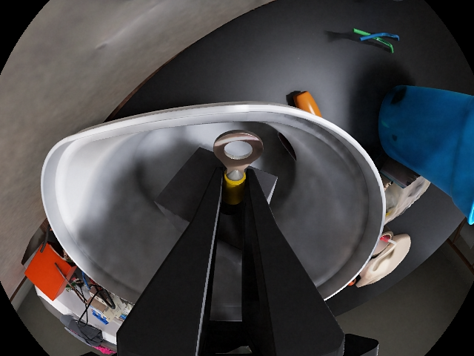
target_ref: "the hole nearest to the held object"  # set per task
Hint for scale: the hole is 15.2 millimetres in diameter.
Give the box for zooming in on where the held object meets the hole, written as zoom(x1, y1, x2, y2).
zoom(160, 120, 290, 250)
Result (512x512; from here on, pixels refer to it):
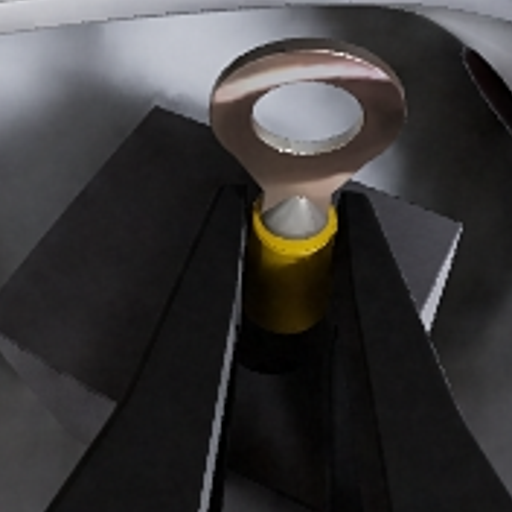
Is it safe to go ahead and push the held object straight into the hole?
Not yet. Tilt the held object's tail end 4 degrees left and 6 degrees to the far side, pivoting on its leading end. Shift the held object 1.7 mm left and 1.3 mm to the near side. Then slide it straight in.
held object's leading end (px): [284, 291]
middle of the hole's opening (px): [273, 324]
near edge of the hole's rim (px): [276, 374]
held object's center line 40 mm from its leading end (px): [311, 84]
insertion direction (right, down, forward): [0.00, 0.59, 0.81]
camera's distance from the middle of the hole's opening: 9.7 cm
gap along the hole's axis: 6.4 mm
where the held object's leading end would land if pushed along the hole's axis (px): [285, 315]
